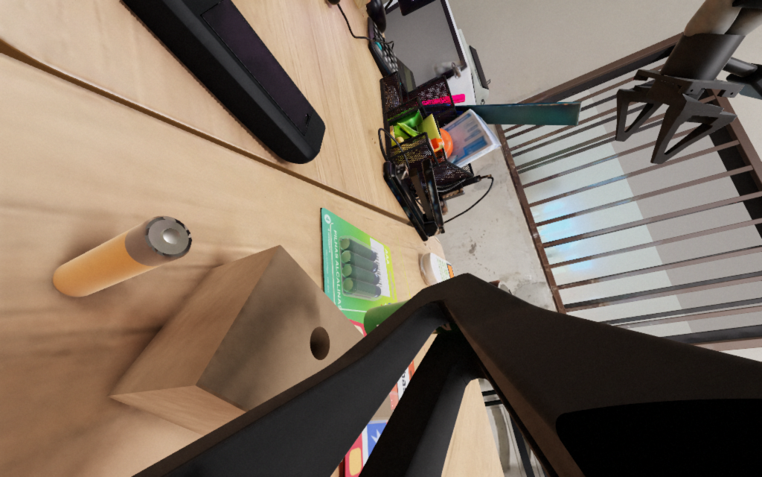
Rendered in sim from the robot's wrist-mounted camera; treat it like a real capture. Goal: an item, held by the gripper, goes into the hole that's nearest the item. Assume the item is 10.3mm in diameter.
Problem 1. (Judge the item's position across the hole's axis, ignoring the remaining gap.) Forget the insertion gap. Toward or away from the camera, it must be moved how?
Away from the camera
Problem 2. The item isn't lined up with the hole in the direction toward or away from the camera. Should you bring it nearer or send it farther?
Farther
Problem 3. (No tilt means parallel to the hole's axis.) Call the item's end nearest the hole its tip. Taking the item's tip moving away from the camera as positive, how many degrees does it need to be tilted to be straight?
-17.7°
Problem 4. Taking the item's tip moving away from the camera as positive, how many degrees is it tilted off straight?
17.7°
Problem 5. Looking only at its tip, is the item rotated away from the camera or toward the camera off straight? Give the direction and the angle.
Away from the camera, 17.7°
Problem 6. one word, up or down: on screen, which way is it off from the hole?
up
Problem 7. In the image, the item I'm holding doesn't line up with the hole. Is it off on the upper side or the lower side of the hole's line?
upper
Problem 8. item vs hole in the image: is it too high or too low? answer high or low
high
